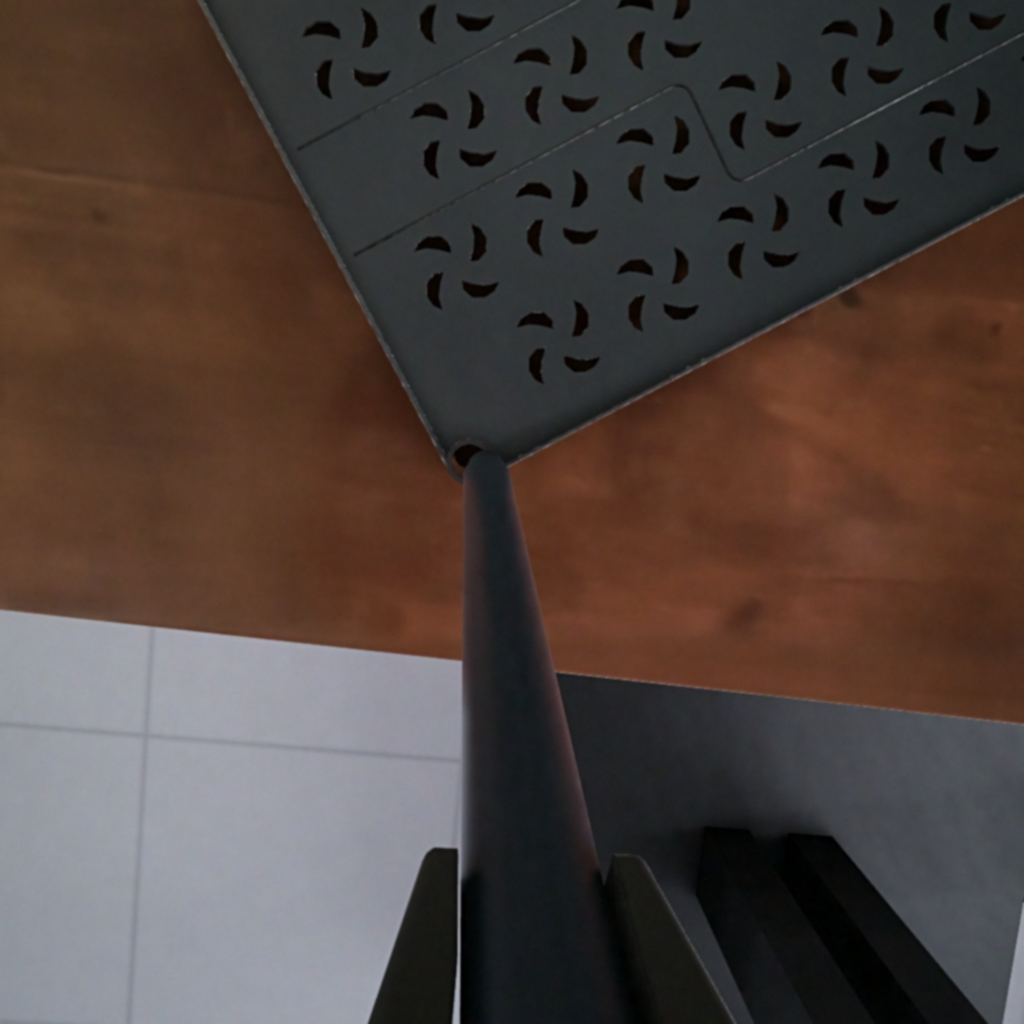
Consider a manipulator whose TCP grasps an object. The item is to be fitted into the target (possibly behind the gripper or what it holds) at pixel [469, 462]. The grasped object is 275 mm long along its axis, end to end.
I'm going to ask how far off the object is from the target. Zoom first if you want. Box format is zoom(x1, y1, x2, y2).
zoom(430, 410, 550, 530)
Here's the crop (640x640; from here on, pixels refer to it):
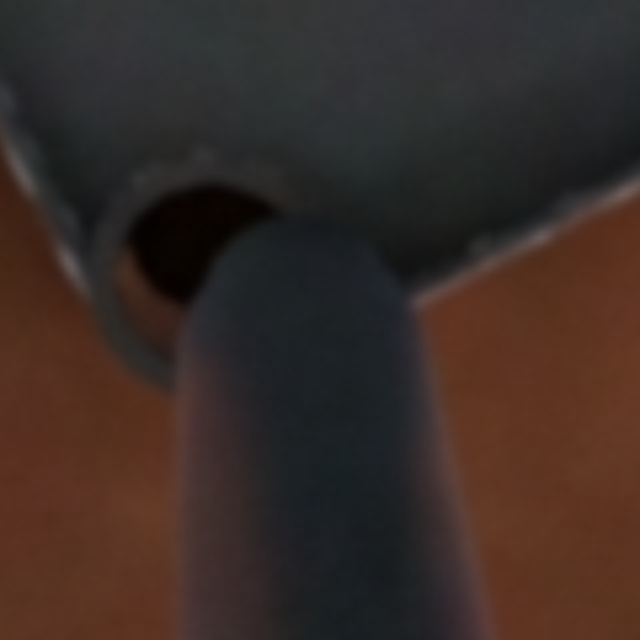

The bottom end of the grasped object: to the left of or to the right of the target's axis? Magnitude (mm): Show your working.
Leading end at (296, 307), target at (211, 278)
Gap along the axis ≈ 1.8 mm
Pushed straight in, it lands at (296, 305)
Its miss has a component of 84.9 px to the right
Scale that way ≈ 14.94 px/mm
Offset = 84.9 / 14.94 = 5.7 mm
Answer: 5.7 mm right

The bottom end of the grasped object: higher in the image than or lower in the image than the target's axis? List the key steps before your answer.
Leading end at (296, 307), target at (211, 278)
Gap along the axis ≈ 1.8 mm
Pushed straight in, it lands at (296, 305)
Its miss has a component of 27.1 px toward the bottom of the picture
Scale that way ≈ 14.91 px/mm
Offset = 27.1 / 14.91 = 1.8 mm
Answer: Lower

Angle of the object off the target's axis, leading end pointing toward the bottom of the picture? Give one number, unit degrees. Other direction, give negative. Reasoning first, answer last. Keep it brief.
Leading end at (296, 307)
50 mm back along its center line: (315, 480)
If it were straight, that would be at (313, 371)
The difference has a component of 109.9 px toward the bottom of the picture
At about 17.48 px/mm, that's 109.9 / 17.48 = 6.3 mm
Its back end leans asin(6.3 / 50) = 7° that way, so its leading end points toward the top of the picture
Answer: -7

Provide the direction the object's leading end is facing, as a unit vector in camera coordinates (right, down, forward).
[-0.05, -0.24, 0.97]

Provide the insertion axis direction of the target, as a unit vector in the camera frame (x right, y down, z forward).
[-0.05, -0.12, 0.99]

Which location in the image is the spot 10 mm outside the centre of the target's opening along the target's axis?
(211, 288)
